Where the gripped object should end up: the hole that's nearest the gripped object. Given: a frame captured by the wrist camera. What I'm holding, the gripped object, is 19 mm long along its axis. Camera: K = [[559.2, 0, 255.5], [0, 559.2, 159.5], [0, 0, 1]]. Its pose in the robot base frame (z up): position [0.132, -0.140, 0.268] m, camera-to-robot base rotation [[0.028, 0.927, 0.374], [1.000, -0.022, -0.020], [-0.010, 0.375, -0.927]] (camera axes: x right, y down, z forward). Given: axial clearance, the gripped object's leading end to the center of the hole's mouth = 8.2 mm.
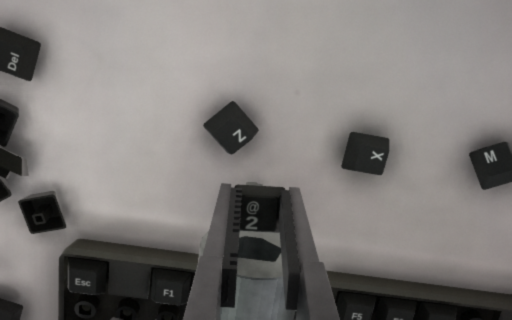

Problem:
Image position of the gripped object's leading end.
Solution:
(257, 233)
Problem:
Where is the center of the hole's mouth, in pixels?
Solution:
(253, 247)
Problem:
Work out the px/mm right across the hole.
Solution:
2.7
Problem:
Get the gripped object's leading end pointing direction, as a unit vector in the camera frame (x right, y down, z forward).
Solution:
[-0.06, 0.93, 0.37]
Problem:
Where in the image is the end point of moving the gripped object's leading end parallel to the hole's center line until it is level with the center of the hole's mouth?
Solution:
(253, 252)
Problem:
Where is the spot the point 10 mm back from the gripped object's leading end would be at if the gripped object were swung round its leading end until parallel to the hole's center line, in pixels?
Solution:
(260, 209)
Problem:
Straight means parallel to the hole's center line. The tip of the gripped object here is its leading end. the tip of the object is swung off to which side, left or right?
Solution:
right
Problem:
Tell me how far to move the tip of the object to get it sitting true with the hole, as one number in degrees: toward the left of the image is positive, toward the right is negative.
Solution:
4°
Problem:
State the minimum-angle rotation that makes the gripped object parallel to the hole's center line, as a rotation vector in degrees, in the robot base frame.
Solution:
[0, 0, -4]
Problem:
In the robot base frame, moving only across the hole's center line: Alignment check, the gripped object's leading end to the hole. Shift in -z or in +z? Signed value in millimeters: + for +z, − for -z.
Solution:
-3.2
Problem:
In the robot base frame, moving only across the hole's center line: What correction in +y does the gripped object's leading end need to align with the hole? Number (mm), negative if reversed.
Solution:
-0.3
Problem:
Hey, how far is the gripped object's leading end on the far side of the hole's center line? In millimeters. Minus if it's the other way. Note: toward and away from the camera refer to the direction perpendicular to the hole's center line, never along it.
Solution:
-3.2
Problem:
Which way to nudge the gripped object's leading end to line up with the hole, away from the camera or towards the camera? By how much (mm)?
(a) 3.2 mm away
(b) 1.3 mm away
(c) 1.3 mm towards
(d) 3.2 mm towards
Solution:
a
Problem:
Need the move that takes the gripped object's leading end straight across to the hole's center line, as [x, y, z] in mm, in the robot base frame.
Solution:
[0.0, -0.3, -3.2]
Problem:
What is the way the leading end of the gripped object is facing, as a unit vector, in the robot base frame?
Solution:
[1.00, -0.09, 0.01]
